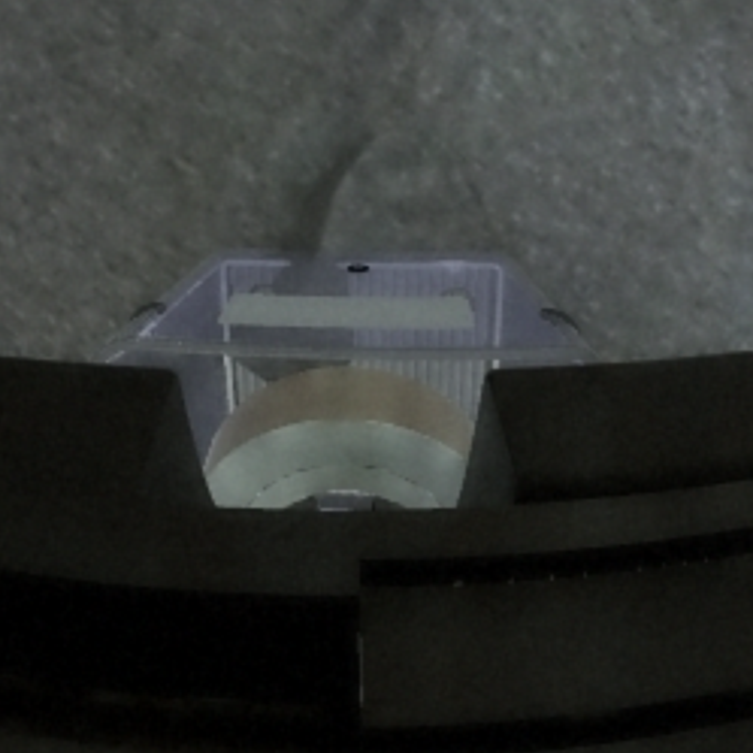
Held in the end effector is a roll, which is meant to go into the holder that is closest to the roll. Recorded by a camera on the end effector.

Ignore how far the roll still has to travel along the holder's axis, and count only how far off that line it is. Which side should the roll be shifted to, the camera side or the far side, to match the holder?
The far side, 25.0 mm.
